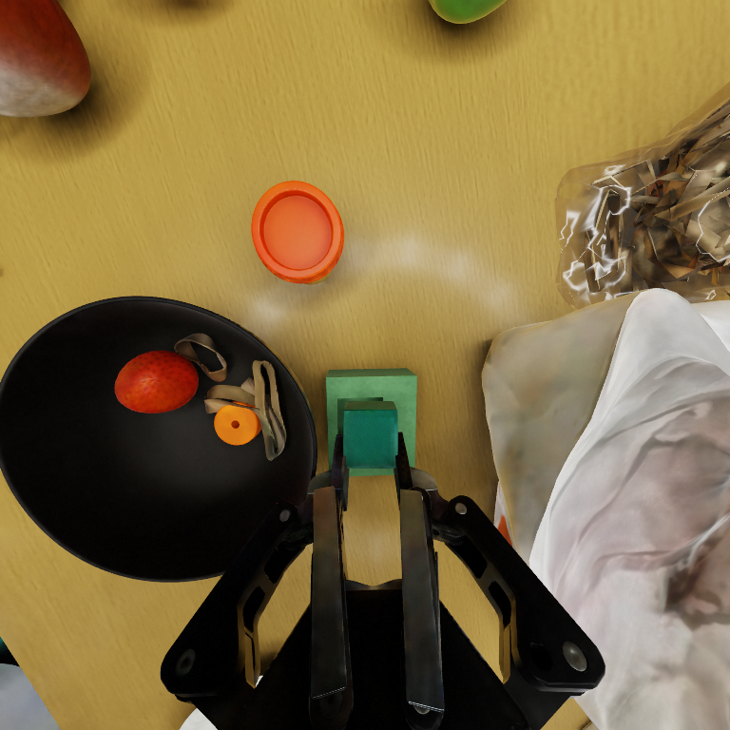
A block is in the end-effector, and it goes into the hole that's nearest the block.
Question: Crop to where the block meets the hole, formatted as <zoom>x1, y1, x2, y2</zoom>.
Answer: <zoom>310, 370, 430, 490</zoom>
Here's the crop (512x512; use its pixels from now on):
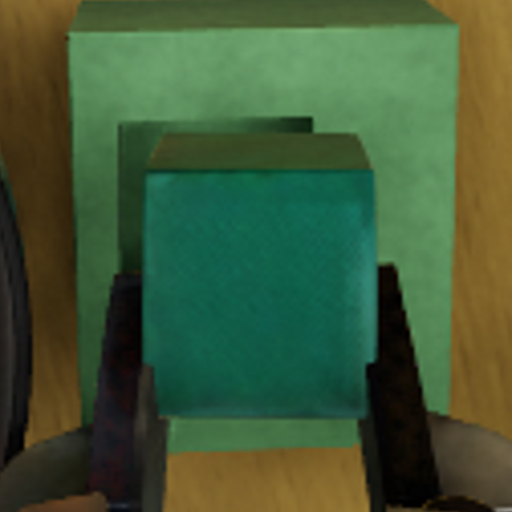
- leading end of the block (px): (260, 240)
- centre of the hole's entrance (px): (217, 222)
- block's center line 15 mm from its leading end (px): (258, 273)
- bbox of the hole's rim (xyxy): [115, 116, 315, 325]
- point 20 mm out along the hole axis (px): (223, 272)
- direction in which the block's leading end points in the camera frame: [0.05, -0.07, 1.00]
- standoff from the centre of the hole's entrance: 17.0 mm
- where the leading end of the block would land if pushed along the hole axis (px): (252, 200)
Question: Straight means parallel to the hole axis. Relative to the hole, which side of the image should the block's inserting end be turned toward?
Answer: Left
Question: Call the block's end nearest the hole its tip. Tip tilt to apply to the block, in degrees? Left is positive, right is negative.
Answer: +5.6°
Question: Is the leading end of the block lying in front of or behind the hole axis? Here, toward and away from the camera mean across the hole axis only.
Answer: in front
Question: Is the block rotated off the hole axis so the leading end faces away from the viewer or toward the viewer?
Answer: away
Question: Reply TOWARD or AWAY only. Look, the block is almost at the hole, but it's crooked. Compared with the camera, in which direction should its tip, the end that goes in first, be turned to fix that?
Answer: TOWARD
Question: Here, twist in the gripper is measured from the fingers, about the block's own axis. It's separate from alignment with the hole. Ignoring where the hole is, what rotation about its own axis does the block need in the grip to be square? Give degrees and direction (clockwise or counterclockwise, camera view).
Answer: 2.8° counterclockwise
